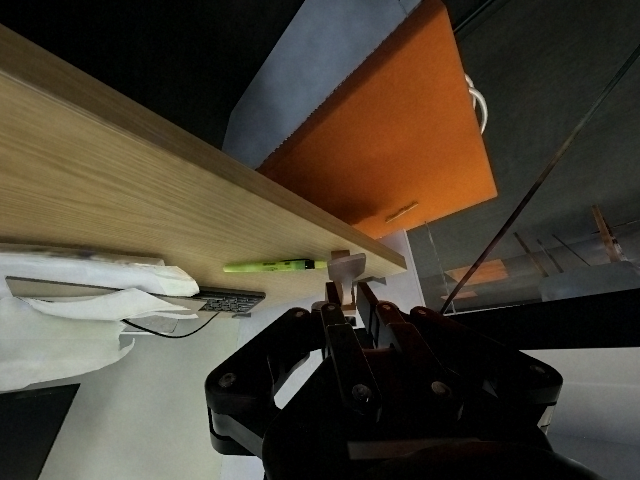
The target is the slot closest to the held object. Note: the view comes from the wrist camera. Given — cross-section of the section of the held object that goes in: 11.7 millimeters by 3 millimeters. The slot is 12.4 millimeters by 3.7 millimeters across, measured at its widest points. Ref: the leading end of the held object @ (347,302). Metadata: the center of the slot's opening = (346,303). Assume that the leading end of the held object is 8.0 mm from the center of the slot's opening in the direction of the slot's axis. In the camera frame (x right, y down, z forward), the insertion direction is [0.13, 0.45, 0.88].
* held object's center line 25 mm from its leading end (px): (347,298)
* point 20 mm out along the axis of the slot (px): (346,300)
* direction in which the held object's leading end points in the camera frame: [0.12, 0.43, 0.89]
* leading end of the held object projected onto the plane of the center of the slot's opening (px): (347,303)

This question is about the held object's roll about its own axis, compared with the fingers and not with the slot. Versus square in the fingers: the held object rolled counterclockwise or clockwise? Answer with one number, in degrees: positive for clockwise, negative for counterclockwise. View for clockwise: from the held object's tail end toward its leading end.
-11

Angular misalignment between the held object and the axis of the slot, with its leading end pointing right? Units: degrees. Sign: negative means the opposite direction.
0

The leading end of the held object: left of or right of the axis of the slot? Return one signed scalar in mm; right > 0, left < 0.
0.9

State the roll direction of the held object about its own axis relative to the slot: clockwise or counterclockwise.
counterclockwise

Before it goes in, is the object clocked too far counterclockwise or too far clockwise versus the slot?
counterclockwise
